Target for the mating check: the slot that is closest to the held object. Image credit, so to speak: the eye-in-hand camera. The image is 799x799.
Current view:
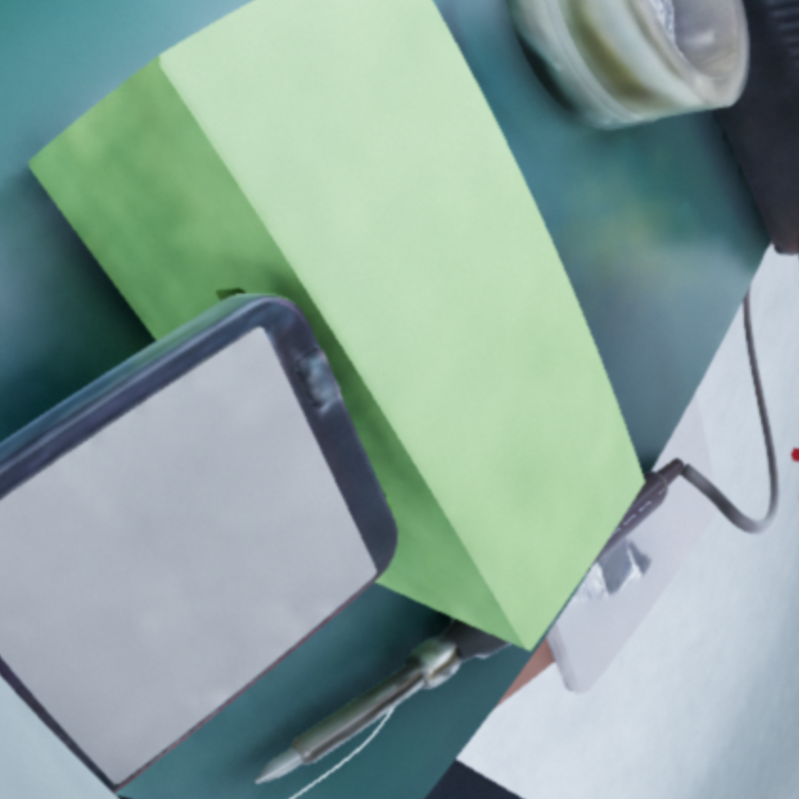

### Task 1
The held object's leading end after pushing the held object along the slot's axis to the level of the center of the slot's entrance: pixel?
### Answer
(364, 410)
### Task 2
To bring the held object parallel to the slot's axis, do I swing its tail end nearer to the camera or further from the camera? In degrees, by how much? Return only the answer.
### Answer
3° further
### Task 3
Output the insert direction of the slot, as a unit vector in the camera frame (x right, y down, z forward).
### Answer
[0.66, -0.67, 0.34]
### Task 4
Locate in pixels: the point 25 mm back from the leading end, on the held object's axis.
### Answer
(212, 531)
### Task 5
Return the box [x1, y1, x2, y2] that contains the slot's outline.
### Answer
[220, 288, 392, 512]
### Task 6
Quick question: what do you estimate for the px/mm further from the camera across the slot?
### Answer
2.1
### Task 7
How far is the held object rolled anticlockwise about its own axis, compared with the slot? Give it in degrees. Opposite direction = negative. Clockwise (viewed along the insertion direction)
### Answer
-1
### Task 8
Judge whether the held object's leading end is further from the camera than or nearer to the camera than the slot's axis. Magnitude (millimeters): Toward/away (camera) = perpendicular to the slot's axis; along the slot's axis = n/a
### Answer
15 mm nearer
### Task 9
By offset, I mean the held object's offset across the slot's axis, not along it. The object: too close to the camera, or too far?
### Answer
Too close
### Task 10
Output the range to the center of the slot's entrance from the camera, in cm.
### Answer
12.6 cm
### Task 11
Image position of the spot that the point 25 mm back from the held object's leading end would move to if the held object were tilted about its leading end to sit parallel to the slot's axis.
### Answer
(228, 552)
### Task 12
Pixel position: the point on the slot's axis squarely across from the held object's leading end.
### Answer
(298, 432)
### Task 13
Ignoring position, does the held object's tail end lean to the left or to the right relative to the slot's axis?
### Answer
left
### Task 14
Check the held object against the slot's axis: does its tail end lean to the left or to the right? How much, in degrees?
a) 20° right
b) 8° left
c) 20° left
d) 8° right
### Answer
b
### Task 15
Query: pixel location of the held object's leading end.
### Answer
(345, 430)
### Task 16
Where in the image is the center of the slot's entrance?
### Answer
(315, 414)
